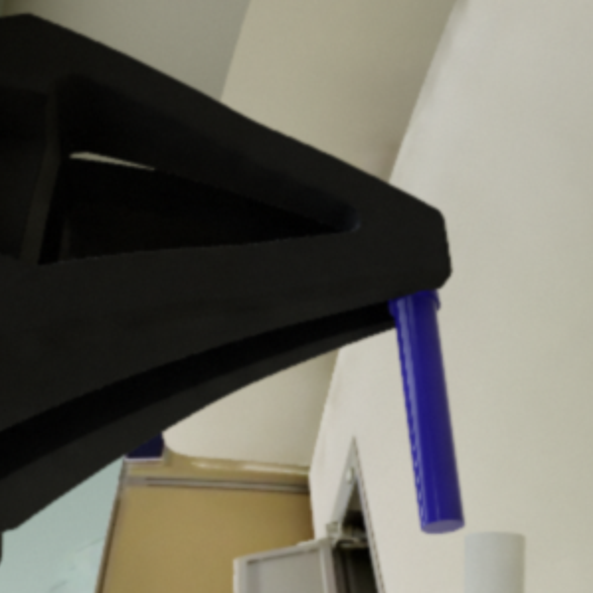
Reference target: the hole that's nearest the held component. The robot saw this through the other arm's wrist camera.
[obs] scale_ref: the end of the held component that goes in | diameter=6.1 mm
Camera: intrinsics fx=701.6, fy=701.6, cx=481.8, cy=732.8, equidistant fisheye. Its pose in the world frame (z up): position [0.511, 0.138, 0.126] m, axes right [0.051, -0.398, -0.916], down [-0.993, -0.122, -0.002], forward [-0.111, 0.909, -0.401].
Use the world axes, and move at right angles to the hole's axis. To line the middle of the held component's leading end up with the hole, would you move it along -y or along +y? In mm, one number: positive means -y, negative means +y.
2.9
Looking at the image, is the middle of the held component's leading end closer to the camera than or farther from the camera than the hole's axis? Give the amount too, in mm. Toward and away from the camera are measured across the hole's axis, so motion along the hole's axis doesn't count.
0.3 mm farther
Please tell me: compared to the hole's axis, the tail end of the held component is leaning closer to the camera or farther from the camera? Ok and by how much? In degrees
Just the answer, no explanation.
7.4 deg farther
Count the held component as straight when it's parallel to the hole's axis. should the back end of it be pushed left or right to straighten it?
right
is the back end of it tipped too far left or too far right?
left
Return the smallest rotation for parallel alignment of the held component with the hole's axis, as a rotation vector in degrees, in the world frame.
[0, 5, -10]
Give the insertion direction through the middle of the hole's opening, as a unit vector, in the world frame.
[-1.00, 0.00, -0.03]
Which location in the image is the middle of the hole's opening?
(495, 536)
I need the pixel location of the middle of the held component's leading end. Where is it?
(443, 527)
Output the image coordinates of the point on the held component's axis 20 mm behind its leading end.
(426, 397)
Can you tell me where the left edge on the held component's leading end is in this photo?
(420, 530)
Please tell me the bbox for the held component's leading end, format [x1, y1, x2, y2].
[421, 519, 465, 534]
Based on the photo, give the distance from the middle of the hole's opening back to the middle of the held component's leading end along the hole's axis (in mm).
1.2
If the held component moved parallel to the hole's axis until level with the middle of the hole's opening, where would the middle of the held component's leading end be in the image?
(442, 536)
